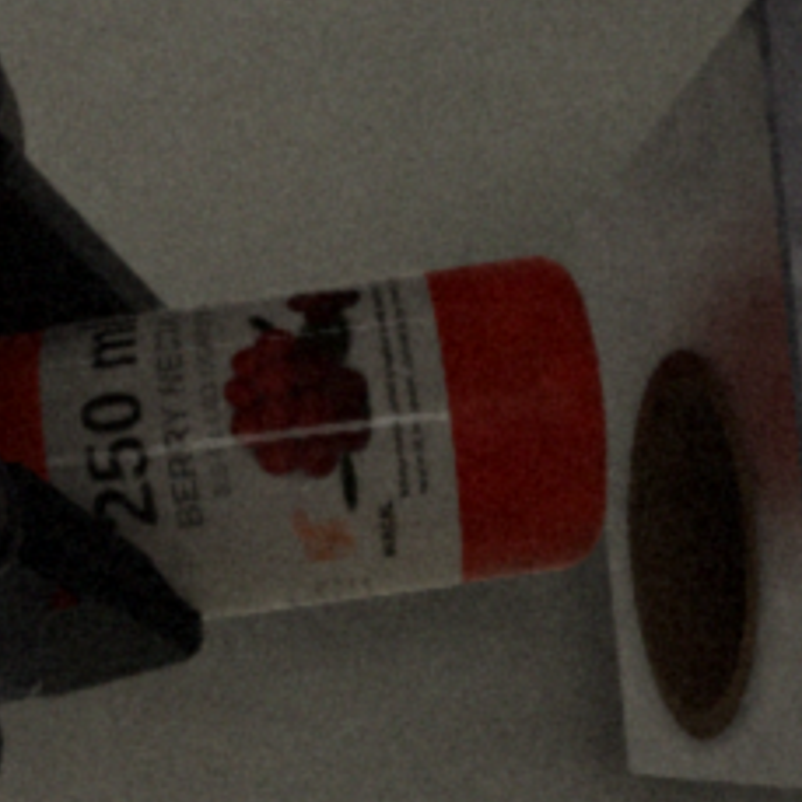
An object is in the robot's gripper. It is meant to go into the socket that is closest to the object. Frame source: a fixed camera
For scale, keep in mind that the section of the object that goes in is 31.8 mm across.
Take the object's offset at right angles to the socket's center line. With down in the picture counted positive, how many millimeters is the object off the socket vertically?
-14.8 mm
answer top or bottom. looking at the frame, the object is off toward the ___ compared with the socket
top
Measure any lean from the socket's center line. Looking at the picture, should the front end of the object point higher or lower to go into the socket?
lower
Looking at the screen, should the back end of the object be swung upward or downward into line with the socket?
upward
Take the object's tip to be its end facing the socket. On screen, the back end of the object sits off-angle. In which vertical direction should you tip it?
Up
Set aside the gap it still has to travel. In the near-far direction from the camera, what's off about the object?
It's too far from the camera.
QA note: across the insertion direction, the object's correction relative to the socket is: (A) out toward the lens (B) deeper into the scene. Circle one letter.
A
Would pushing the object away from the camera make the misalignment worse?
Yes
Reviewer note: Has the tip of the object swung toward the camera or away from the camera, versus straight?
The tip has swung 5° toward the camera.
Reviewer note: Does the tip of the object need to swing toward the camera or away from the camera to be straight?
The tip needs to swing 5° away from the camera.
